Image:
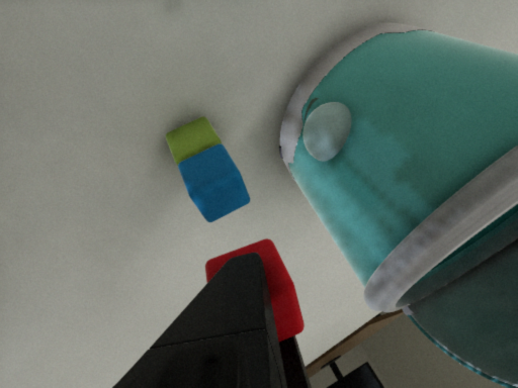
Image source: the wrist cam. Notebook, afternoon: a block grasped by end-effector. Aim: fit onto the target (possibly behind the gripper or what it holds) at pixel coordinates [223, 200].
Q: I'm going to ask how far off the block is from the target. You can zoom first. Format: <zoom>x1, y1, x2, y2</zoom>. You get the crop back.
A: <zoom>120, 170, 330, 380</zoom>
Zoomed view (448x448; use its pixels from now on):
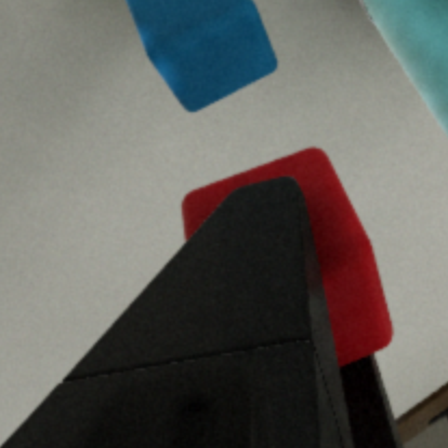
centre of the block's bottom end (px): x=267, y=212
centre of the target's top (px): x=221, y=66
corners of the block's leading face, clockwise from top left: x=178, y=189, x=318, y=138, x=345, y=231, x=220, y=279
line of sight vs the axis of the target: 50°
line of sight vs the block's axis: 44°
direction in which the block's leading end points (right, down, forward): [-0.25, -0.45, 0.86]
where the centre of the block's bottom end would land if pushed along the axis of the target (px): x=200, y=69
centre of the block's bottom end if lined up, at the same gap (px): x=291, y=204
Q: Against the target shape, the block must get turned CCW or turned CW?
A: CCW
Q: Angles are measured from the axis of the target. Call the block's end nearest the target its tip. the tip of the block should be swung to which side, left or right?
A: left
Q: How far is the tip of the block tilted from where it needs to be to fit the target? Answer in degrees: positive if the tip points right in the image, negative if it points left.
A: +5°
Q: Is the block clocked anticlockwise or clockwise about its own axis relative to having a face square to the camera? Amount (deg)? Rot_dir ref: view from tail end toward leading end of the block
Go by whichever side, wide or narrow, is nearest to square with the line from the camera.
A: 3° anticlockwise
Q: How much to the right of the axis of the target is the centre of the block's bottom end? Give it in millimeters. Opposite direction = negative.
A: -4.5
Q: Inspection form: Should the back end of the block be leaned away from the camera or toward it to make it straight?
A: The back end should be leaned 21° away from the camera.
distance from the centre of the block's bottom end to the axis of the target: 4.9 mm
